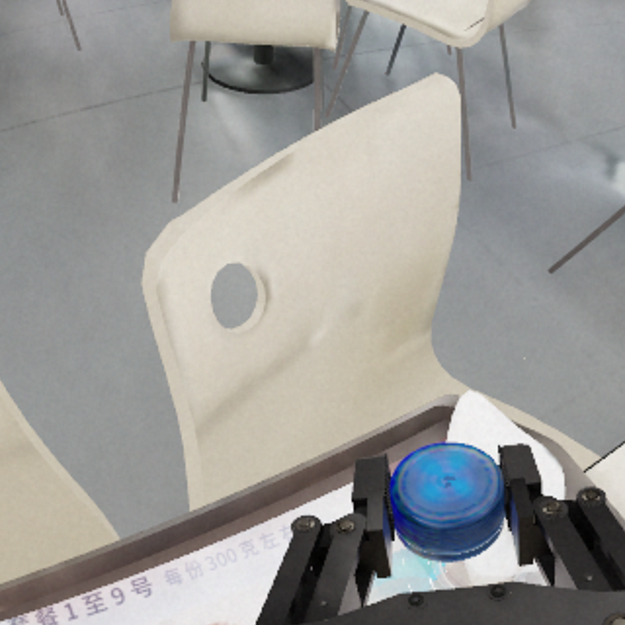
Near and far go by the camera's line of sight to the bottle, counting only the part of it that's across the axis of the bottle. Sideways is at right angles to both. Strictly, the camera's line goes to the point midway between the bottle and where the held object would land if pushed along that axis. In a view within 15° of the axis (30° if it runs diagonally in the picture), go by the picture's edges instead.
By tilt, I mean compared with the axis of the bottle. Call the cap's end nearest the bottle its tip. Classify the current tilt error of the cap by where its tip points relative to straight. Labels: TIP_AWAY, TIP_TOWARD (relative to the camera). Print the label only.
TIP_TOWARD

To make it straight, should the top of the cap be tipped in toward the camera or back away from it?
It should be tipped 5 degrees in toward the camera.

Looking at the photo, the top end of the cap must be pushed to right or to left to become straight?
right

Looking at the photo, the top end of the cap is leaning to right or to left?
left

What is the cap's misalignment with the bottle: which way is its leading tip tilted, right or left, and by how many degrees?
Right, 20 degrees

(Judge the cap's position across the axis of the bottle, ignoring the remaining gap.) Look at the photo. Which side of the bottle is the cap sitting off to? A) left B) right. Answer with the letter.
A

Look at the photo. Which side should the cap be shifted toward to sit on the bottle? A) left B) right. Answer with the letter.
B

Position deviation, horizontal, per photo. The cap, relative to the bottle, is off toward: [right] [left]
Left
